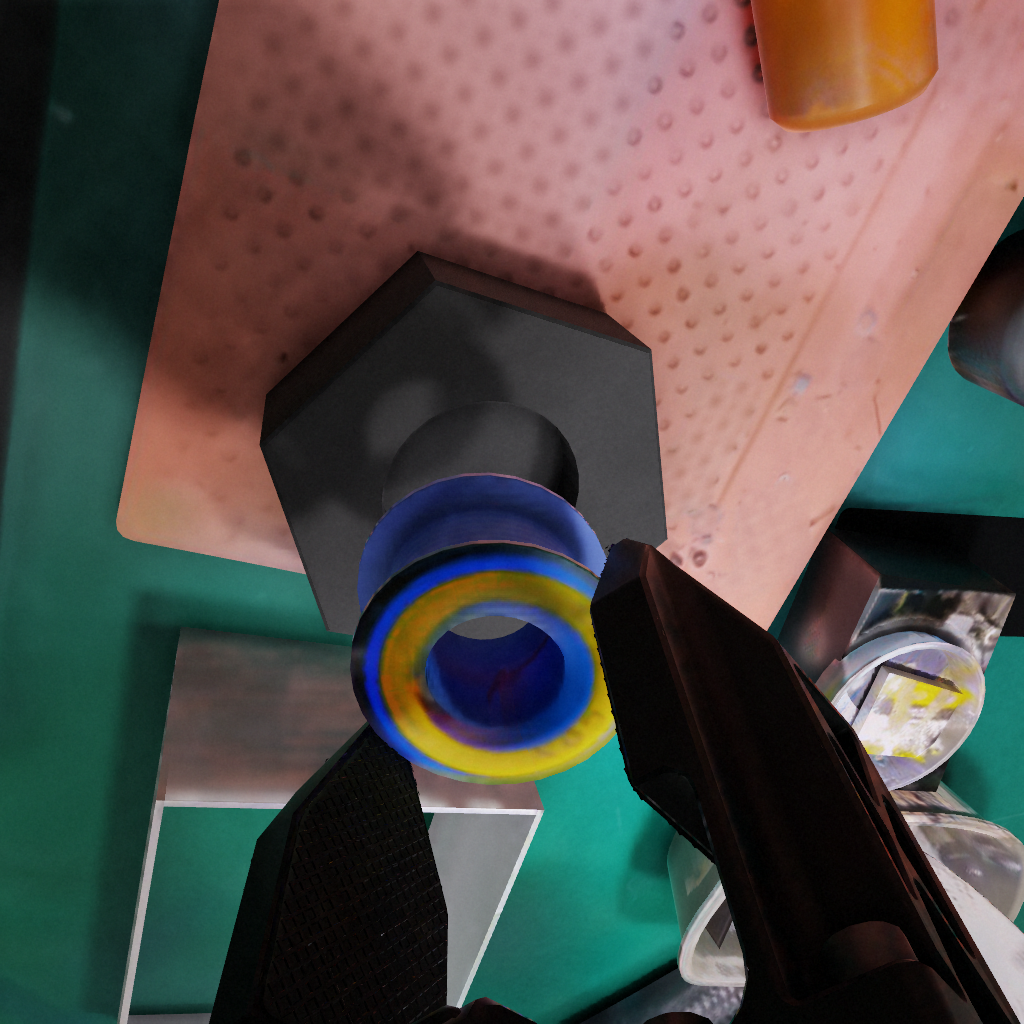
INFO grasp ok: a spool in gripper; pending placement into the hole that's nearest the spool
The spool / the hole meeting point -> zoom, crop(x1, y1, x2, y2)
crop(200, 270, 660, 730)
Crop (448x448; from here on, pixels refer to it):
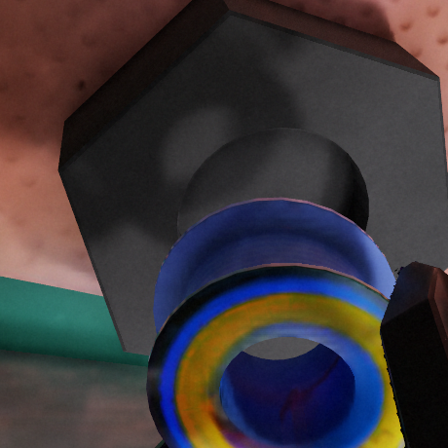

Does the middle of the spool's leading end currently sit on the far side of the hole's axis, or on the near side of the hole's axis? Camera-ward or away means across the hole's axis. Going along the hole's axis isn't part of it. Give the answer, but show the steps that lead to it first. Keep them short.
Leading end at (276, 310), hole at (275, 221)
Gap along the axis ≈ 40.7 mm
Pushed straight in, it lands at (241, 209)
Its miss has a component of 23.0 px to the near side
Scale that way ≈ 3.99 px/mm
Offset = 23.0 / 3.99 = 5.8 mm
Answer: Near side

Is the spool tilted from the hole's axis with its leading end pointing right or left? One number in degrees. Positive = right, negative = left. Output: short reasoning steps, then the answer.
Leading end at (276, 310)
20 mm back along its center line: (270, 382)
If it were straight, that would be at (300, 381)
The difference has a component of 28.1 px left
At about 6.56 px/mm, that's 28.1 / 6.56 = 4.3 mm
Its back end leans asin(4.3 / 20) = 12° that way, so its leading end points right
Answer: +12

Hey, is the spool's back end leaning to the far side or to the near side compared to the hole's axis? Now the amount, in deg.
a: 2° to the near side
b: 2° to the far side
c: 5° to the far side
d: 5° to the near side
d

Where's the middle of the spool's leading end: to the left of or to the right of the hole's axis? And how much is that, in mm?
Left, 6.0 mm

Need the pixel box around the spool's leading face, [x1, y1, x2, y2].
[154, 198, 398, 407]

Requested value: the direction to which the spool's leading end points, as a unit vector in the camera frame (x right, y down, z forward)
[0.01, -0.46, 0.89]

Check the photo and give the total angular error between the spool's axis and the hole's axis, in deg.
13°
